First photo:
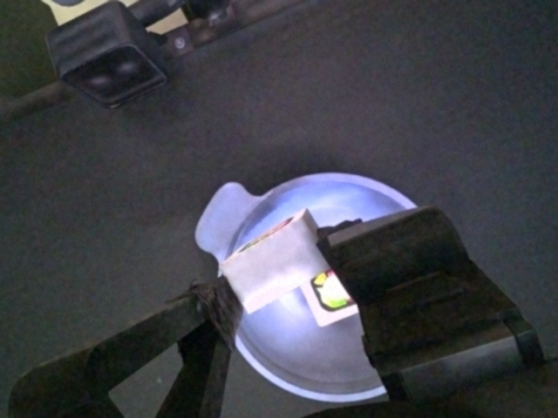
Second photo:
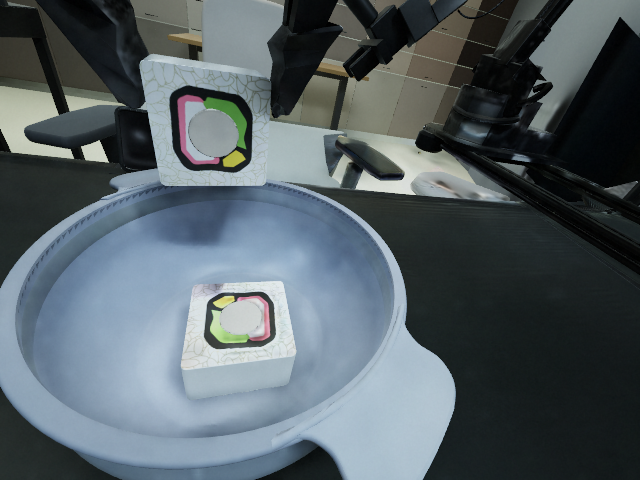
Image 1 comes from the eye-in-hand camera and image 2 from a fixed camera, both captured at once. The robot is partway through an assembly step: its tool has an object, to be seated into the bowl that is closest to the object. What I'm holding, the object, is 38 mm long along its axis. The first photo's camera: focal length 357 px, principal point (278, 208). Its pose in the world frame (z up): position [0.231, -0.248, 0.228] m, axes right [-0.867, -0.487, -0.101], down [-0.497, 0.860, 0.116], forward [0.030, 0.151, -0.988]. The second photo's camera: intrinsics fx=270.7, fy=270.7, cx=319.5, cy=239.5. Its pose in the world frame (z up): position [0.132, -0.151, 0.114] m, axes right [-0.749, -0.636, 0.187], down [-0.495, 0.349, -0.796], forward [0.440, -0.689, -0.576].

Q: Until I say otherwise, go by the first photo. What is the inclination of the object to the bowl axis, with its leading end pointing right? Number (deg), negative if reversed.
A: 1.6
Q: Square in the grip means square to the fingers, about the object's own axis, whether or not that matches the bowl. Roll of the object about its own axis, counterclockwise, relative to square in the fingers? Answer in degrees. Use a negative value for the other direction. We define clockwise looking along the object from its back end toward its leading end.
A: 8.4
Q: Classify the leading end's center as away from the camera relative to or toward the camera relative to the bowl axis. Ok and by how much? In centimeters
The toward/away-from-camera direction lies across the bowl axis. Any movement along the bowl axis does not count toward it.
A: toward, 2.47 cm
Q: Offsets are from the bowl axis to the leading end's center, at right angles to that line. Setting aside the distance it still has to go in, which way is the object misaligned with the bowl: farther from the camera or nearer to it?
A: Nearer
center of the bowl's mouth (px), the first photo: (331, 292)
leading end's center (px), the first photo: (285, 246)
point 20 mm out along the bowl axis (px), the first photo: (333, 307)
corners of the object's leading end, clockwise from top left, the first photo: (240, 246), (306, 207), (330, 246), (264, 284)
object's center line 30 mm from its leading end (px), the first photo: (276, 262)
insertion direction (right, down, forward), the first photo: [0.10, -0.12, 0.99]
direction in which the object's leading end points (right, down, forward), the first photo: [0.13, -0.10, 0.99]
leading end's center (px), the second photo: (215, 174)
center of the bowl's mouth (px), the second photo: (240, 249)
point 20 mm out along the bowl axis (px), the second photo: (241, 199)
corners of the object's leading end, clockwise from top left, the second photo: (165, 163), (256, 165), (265, 185), (161, 186)
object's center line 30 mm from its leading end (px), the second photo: (210, 91)
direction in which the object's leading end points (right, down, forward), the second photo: [-0.16, 0.81, 0.56]
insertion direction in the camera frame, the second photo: [-0.19, 0.80, 0.58]
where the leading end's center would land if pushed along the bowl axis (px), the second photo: (216, 201)
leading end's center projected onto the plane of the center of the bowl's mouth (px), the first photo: (287, 241)
